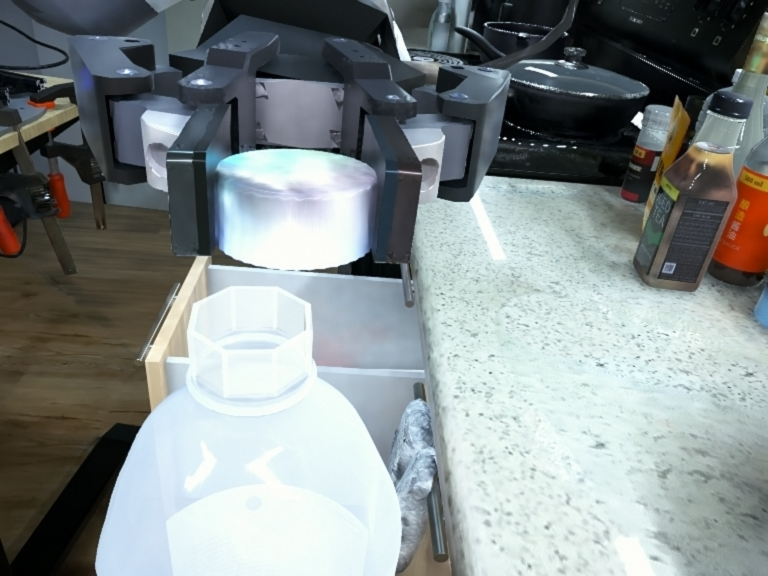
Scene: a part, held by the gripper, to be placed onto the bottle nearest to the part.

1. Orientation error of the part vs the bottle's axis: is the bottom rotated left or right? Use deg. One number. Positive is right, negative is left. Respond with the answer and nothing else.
0
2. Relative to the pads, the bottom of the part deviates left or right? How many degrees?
Right, 1°
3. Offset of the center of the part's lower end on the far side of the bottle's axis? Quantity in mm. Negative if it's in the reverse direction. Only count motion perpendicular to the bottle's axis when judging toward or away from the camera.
3.0
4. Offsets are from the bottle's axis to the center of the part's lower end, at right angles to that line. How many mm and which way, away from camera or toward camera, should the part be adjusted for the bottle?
3.0 mm toward the camera.
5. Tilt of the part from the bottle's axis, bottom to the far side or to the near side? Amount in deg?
Near side, 4°
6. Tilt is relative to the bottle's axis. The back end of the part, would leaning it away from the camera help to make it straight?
No
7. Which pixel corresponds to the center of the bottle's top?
[251, 317]
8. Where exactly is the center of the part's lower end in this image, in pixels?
[295, 237]
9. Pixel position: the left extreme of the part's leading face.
[213, 236]
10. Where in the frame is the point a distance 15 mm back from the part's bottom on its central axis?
[296, 169]
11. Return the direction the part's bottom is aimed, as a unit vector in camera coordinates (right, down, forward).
[-0.08, 0.89, 0.45]
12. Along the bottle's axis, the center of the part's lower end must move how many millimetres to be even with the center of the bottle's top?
18.6 mm
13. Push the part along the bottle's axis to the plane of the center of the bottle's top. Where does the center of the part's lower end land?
[293, 309]
